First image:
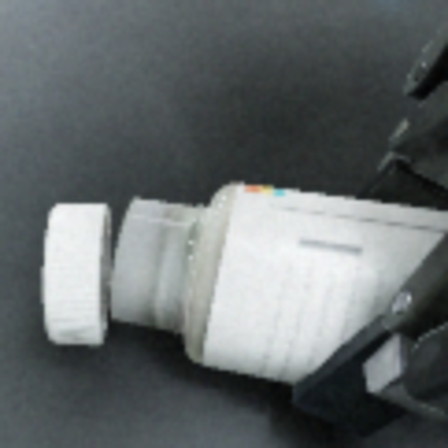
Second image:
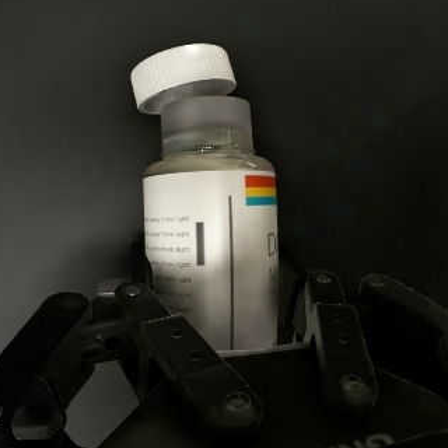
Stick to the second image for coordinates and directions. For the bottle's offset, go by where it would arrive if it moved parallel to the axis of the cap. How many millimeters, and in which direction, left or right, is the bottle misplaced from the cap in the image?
5.6 mm, right
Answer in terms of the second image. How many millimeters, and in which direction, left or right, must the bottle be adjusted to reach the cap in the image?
5.6 mm, left
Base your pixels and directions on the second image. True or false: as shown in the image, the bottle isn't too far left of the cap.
True
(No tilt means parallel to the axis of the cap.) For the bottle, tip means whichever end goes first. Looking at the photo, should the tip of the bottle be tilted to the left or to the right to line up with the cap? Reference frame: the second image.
To the left.
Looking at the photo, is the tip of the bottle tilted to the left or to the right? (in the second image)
To the right.
